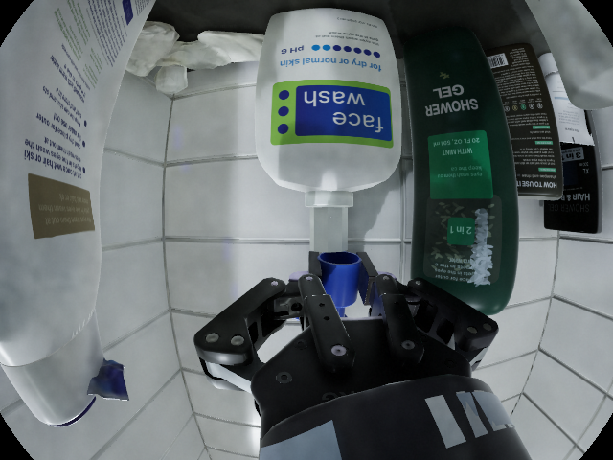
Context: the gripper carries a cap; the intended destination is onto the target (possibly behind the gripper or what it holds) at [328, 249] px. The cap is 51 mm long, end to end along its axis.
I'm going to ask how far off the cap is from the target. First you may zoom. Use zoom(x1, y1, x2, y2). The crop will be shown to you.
zoom(260, 220, 380, 340)
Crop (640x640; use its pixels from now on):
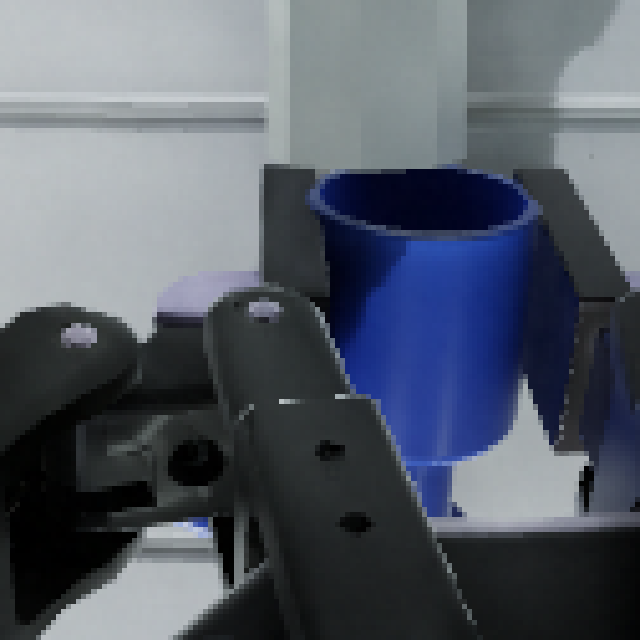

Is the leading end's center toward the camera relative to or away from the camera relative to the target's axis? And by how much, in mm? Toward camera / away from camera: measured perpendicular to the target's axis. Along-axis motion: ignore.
Can't tell exactly from this view: somewhere between 14 mm toward and 7 mm away. A closer look or another angle would help.

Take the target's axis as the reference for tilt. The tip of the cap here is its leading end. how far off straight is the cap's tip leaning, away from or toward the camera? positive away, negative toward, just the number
-9.3°

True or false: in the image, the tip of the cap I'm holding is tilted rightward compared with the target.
True

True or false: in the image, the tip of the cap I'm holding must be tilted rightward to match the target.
False

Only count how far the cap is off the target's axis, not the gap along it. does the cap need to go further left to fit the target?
yes

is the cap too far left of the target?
no

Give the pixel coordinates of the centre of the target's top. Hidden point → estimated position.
(366, 157)

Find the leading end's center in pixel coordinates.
(424, 196)

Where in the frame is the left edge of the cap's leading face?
(303, 189)

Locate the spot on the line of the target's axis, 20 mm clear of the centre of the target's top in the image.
(363, 312)

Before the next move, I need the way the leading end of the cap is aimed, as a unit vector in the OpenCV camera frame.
[0.03, -0.98, -0.21]

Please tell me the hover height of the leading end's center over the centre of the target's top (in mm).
5 mm

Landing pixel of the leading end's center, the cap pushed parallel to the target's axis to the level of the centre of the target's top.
(424, 158)

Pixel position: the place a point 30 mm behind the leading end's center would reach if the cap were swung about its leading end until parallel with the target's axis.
(418, 423)
